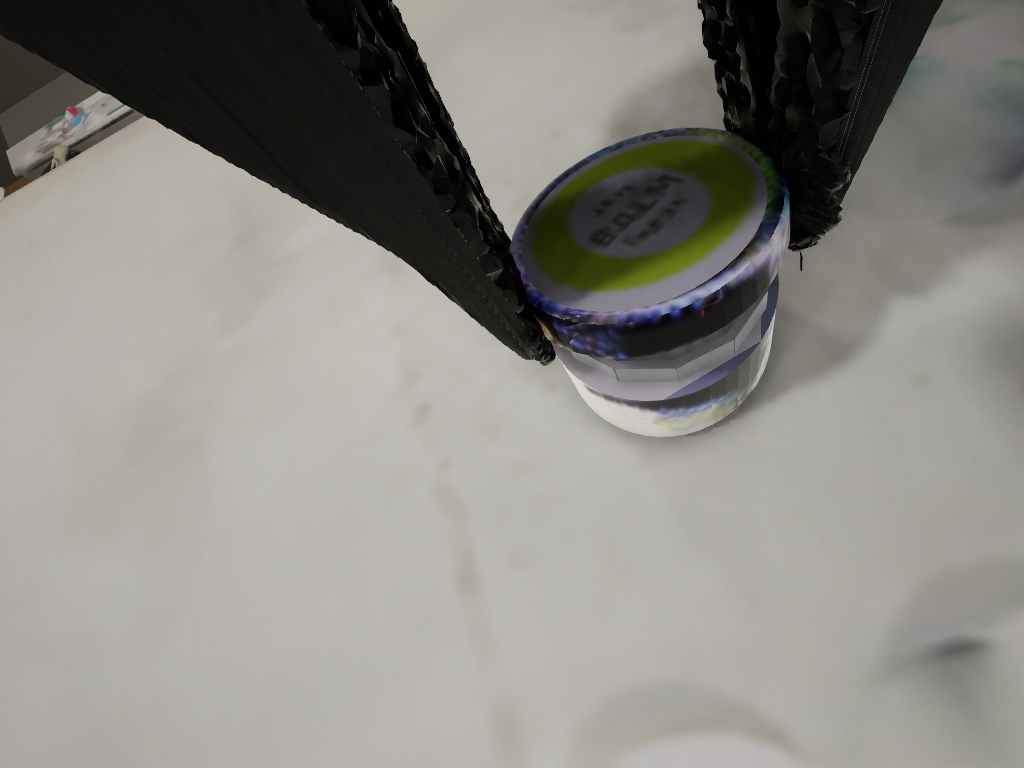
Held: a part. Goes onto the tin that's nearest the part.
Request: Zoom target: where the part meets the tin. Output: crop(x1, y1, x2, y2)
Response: crop(470, 60, 850, 440)
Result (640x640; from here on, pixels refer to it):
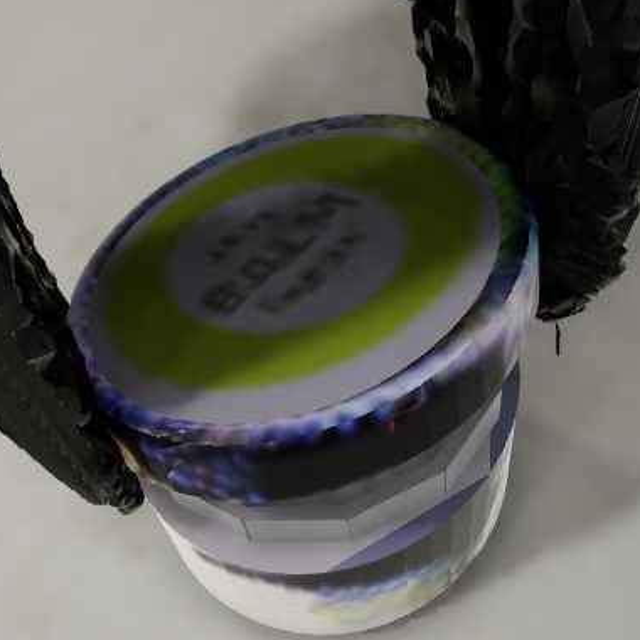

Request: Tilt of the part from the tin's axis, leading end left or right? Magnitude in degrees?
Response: right, 2°

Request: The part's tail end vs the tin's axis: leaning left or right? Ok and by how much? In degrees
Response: left, 2°

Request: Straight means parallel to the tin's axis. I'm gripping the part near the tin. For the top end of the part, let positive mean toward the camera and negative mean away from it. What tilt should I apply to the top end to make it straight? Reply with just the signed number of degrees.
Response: 11

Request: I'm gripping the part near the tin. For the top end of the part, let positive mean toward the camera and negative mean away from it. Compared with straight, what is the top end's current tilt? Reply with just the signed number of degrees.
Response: -11

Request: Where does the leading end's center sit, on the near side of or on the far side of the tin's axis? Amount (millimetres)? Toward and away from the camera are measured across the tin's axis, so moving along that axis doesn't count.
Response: far side, 0.3 mm
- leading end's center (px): [293, 318]
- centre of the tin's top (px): [304, 357]
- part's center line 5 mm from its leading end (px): [283, 275]
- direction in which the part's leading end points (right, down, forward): [0.37, 0.56, 0.74]
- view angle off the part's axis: 49°
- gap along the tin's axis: 5.9 mm
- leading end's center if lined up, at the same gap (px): [296, 320]
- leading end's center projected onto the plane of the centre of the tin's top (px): [302, 356]
